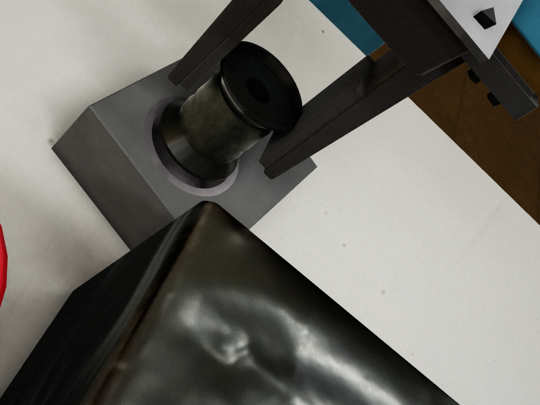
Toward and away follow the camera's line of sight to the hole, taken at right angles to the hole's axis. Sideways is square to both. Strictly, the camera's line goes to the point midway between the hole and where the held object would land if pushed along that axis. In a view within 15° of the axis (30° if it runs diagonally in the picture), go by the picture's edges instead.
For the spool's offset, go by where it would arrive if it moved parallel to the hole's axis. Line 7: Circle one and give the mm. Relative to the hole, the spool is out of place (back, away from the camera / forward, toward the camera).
Back, away from the camera, 0.7 mm
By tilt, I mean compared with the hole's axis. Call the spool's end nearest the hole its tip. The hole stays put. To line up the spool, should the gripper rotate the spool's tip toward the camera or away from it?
Rotate the tip 5° away from the camera.
